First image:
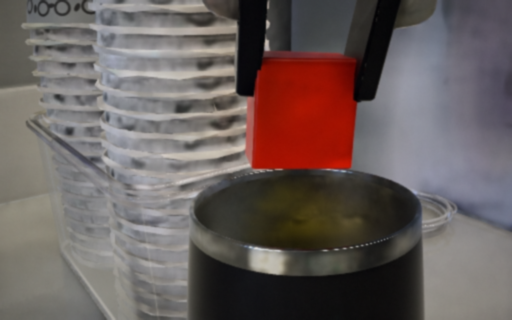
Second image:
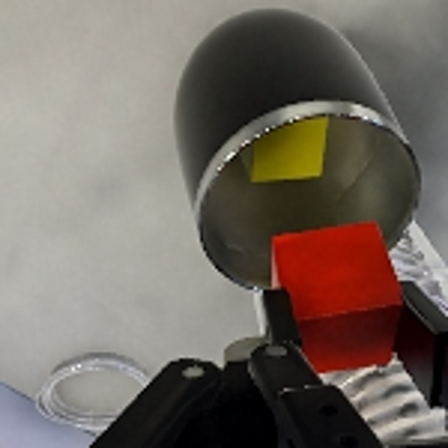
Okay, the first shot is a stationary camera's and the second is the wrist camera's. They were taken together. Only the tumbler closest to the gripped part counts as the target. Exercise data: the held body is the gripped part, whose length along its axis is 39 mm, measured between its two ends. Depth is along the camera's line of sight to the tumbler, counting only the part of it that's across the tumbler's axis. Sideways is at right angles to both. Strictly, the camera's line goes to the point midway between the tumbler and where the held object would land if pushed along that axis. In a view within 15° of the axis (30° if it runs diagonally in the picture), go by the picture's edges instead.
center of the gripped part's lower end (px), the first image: (295, 162)
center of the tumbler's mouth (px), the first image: (303, 201)
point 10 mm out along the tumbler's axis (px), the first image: (303, 174)
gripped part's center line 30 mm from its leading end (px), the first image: (299, 77)
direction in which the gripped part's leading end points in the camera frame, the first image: [-0.04, 0.99, 0.17]
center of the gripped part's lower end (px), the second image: (320, 256)
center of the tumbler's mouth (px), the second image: (310, 216)
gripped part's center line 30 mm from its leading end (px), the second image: (336, 328)
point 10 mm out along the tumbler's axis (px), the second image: (317, 233)
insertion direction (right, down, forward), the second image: [-0.14, -0.67, 0.73]
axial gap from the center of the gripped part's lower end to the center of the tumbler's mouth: 11.6 mm
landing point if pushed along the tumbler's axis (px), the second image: (312, 235)
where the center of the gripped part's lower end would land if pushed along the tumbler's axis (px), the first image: (295, 193)

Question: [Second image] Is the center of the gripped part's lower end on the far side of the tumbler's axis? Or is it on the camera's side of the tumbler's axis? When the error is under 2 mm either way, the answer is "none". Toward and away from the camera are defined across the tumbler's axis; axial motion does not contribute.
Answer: far side

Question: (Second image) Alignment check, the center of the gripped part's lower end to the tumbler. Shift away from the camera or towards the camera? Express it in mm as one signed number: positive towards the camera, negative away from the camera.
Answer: 8.8

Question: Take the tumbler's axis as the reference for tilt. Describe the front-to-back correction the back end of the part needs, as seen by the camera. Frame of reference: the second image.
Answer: Leaning toward the camera

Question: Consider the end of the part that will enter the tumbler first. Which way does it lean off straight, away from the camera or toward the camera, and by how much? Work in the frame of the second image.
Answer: Toward the camera, 5°

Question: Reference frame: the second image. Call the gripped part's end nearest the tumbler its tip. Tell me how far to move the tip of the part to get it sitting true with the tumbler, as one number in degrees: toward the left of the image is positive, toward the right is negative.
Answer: 7°

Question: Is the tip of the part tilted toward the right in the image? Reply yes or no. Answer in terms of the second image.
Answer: yes

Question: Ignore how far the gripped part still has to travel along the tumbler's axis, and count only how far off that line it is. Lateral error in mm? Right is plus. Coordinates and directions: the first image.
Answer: -2.7 mm

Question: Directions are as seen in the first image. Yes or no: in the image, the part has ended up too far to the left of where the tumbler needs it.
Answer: Yes
